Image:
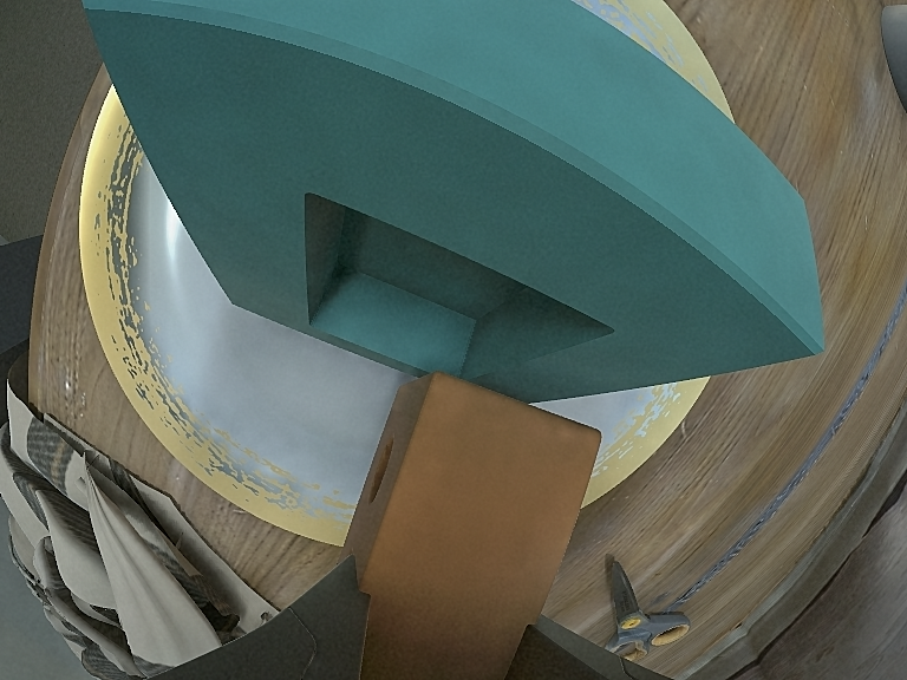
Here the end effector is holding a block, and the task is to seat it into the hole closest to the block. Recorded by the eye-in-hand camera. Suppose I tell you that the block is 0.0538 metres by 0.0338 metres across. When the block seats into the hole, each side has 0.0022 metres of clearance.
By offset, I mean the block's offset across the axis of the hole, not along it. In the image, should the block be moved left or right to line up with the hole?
Left

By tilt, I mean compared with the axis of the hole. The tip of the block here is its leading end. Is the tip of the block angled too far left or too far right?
Too far right

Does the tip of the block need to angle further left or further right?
Further left

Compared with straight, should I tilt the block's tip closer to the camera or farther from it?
Farther from the camera.

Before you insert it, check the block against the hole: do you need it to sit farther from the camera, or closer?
Closer

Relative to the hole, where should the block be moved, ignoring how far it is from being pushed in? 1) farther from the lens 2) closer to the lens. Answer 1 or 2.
2
